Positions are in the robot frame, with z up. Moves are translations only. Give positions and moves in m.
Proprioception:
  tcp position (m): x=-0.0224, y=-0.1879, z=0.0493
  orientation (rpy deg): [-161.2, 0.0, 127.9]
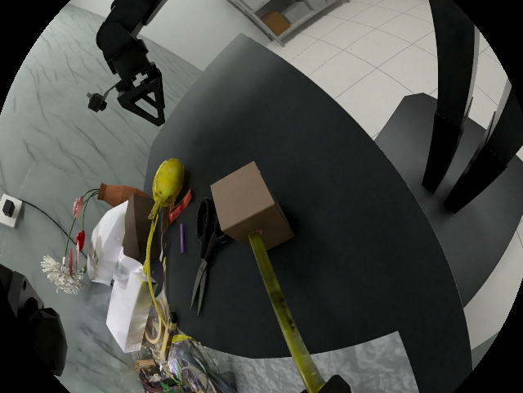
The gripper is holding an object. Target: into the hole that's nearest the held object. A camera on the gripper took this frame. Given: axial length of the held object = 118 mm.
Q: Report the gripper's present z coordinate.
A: 0.0493

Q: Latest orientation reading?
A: [-161.2, 0.0, 127.9]
